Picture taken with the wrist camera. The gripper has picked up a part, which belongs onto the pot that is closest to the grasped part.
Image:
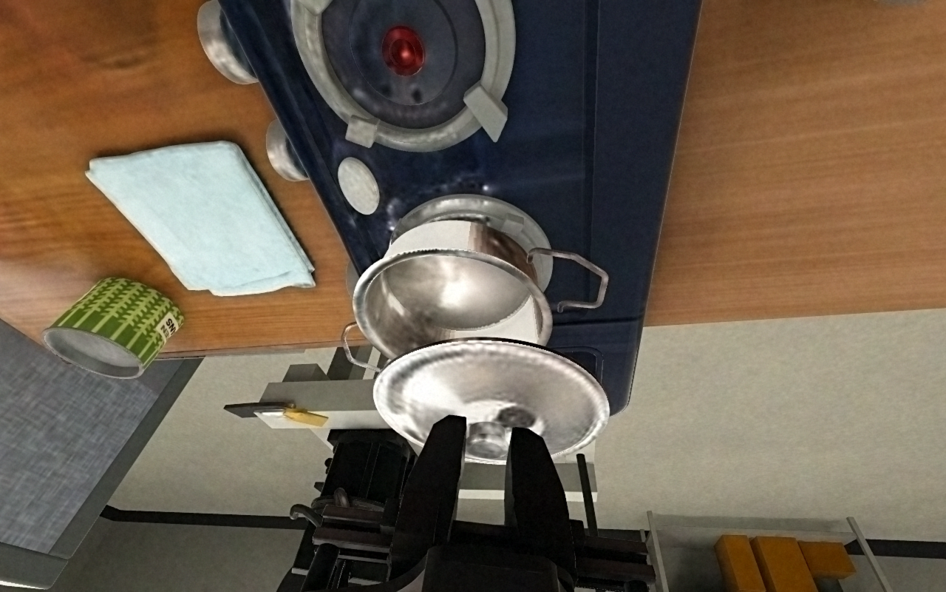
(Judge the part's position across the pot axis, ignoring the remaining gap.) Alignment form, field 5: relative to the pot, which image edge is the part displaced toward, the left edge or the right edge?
Right edge

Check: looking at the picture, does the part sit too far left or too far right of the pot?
Too far right

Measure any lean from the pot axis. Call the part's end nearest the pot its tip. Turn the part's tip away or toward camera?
toward

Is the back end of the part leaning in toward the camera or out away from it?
toward

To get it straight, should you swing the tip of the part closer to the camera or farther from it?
closer

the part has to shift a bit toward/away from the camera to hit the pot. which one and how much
toward, 6 mm

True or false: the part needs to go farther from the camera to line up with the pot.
False

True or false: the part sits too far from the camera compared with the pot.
True
